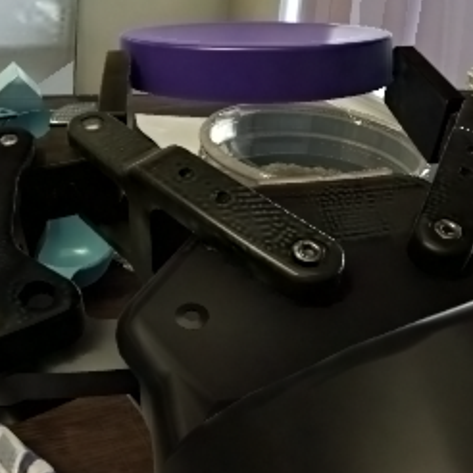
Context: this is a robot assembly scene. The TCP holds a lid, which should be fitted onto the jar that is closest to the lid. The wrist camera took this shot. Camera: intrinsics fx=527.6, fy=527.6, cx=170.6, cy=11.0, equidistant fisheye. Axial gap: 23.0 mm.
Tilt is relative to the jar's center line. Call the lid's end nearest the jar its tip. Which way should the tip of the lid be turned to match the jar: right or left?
Left
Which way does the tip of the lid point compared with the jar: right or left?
Right
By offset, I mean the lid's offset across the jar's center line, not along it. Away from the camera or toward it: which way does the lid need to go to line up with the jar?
away
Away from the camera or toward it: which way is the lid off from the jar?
toward
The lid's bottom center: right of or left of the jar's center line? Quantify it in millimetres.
left, 25 mm
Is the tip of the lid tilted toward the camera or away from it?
toward
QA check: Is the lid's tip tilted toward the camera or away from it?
The tip is tilted 4° toward the camera.
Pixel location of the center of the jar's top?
(317, 135)
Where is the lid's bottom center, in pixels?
(255, 73)
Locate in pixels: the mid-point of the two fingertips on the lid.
(258, 57)
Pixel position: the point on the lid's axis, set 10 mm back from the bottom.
(255, 44)
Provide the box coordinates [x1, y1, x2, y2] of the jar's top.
[203, 100, 427, 186]
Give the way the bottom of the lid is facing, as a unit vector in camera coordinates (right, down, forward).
[0.01, 1.00, 0.05]
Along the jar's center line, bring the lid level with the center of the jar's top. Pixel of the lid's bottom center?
(247, 135)
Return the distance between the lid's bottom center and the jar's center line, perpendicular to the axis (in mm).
27 mm
